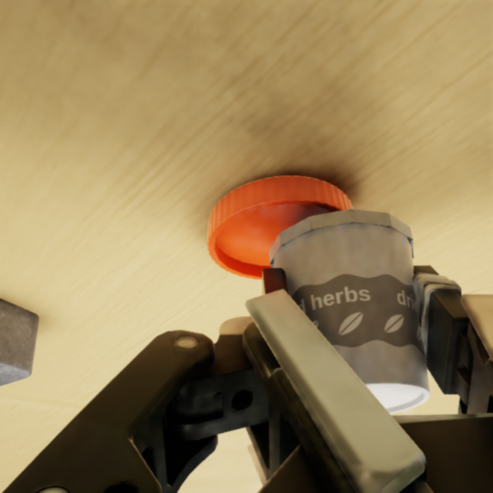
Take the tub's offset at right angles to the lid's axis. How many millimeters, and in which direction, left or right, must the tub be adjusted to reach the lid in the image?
18.2 mm, left
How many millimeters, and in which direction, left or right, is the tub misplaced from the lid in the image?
18.2 mm, right
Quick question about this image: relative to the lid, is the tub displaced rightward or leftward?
It's displaced rightward.
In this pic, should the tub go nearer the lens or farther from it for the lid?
Farther
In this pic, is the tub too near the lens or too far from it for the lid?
Too near
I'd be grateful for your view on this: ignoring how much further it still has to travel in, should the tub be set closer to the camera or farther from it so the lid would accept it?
farther
